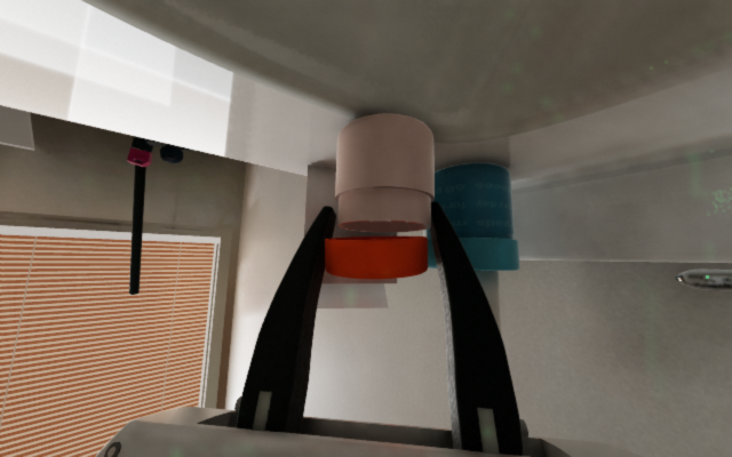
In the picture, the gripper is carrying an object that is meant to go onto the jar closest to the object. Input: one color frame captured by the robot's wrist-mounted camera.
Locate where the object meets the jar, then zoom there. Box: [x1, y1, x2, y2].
[250, 120, 470, 340]
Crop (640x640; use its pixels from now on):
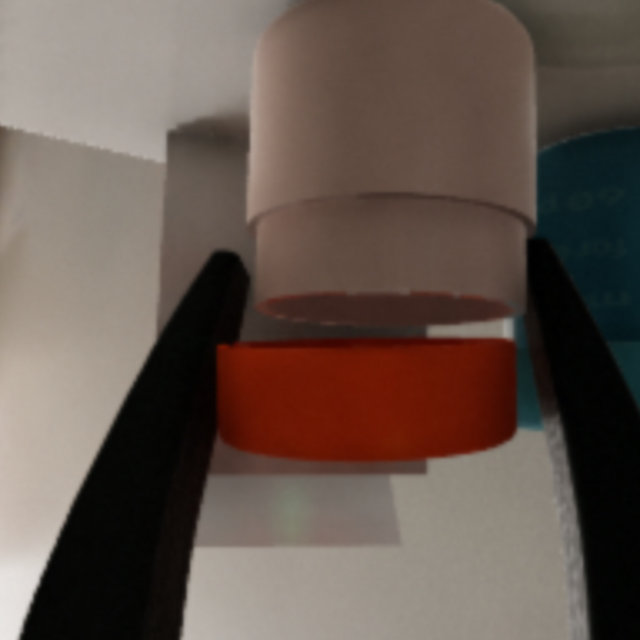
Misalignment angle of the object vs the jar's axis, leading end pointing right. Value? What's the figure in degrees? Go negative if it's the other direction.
-2
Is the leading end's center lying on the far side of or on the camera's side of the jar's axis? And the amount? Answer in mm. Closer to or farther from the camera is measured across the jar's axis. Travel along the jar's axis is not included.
Unclear from this view: somewhere between 4.0 mm to the camera's side and 17.0 mm to the far side. I'd look again from closer, or from another side.
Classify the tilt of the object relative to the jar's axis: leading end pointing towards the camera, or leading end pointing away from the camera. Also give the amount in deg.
7° towards
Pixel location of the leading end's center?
(364, 341)
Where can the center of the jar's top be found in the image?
(388, 311)
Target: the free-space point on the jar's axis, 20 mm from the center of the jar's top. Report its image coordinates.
(386, 418)
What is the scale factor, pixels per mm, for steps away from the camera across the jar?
0.7
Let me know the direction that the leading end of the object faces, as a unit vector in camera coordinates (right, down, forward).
[-0.02, -1.00, 0.00]
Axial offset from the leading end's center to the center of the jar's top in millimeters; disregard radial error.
5.8 mm
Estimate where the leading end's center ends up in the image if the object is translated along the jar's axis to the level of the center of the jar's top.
(365, 311)
